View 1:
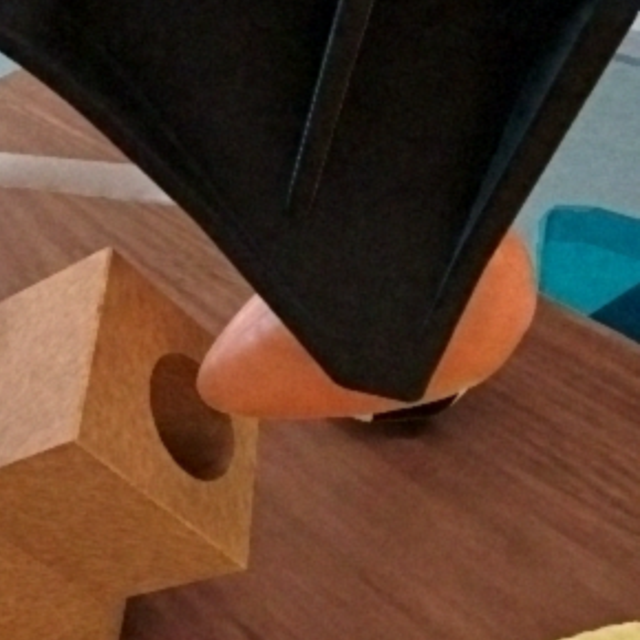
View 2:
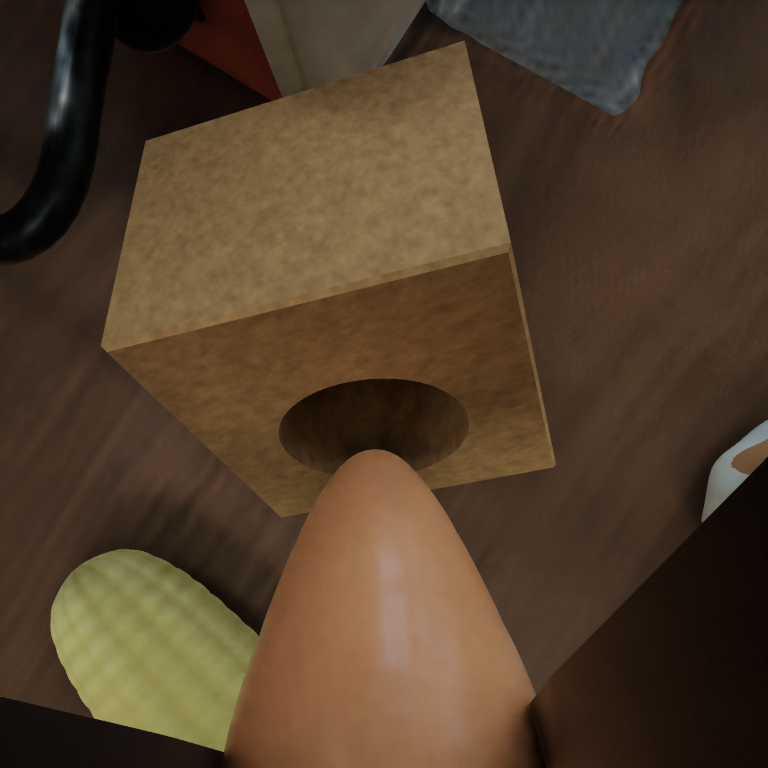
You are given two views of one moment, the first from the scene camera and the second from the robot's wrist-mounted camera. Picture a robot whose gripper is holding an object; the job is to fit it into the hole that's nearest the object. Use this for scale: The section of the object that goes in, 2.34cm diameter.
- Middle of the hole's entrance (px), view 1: (192, 415)
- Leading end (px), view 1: (204, 392)
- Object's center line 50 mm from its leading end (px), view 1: (466, 274)
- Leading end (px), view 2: (373, 456)
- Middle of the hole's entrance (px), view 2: (375, 433)
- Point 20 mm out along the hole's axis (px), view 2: (384, 587)
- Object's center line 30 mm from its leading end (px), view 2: (388, 730)
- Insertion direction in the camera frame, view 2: [-0.06, -0.82, 0.57]
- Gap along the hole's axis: 5 mm
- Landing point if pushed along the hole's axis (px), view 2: (371, 417)
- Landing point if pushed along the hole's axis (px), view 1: (179, 401)
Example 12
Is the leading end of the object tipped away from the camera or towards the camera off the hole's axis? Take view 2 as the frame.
Away
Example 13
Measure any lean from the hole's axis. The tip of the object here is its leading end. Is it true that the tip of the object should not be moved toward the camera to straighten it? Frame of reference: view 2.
No
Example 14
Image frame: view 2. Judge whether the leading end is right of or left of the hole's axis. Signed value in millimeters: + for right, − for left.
0
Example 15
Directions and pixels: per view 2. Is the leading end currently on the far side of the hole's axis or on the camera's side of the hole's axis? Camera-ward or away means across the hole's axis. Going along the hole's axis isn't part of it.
Camera's side
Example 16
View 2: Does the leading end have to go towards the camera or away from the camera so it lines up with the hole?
Away
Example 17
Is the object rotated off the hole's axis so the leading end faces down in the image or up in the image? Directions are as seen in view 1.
Down
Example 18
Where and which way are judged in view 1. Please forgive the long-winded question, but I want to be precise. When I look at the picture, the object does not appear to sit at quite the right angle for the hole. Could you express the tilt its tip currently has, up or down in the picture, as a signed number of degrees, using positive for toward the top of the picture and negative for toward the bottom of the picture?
-3°
